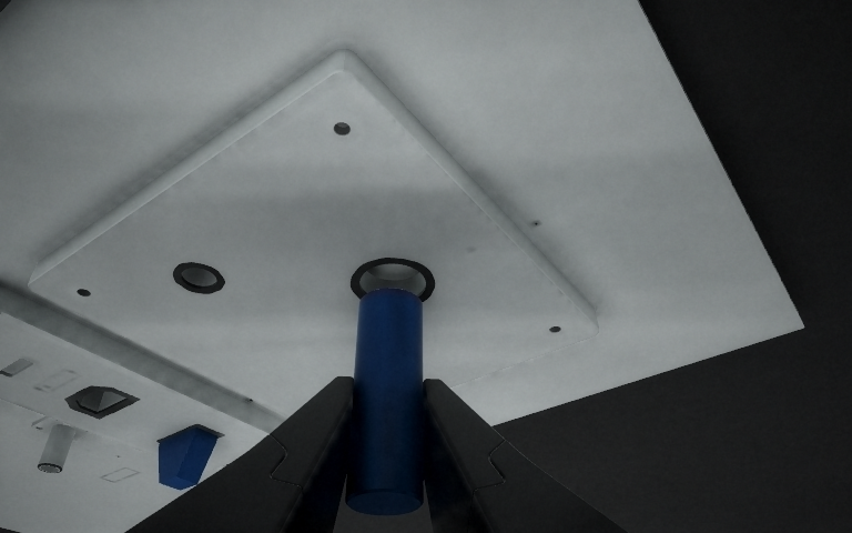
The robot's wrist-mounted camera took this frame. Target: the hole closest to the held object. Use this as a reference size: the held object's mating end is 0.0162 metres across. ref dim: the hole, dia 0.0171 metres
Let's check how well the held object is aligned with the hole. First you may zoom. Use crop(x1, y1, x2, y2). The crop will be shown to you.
crop(180, 123, 590, 533)
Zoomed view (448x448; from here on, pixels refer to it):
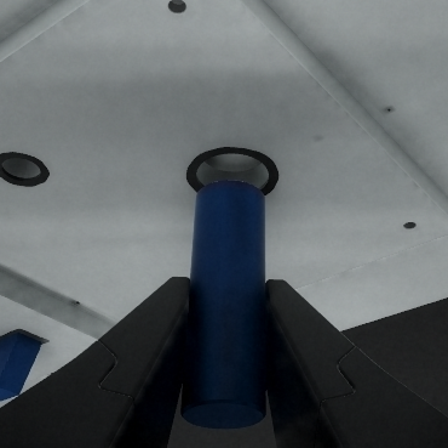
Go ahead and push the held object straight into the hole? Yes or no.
Yes. It's lined up and straight, so slide it straight in.
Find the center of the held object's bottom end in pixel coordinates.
(230, 198)
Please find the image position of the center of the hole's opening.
(232, 176)
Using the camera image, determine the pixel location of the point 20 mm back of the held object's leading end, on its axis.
(228, 276)
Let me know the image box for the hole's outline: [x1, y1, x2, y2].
[196, 153, 268, 197]
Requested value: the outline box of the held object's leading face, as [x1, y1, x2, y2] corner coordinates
[195, 178, 265, 217]
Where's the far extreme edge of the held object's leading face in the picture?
(230, 217)
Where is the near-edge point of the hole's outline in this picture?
(233, 153)
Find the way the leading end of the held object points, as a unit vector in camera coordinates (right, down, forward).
[-0.01, -0.79, 0.61]
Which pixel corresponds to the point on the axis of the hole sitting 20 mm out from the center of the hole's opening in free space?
(230, 249)
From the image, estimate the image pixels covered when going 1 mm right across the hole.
4.2
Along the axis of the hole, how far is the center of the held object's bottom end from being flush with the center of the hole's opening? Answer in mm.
6.4 mm
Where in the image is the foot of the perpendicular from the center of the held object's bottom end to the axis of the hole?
(232, 198)
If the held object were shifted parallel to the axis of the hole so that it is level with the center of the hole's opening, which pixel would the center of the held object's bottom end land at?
(231, 176)
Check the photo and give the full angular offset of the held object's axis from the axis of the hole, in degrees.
1.1
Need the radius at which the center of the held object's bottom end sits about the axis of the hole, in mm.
0.4
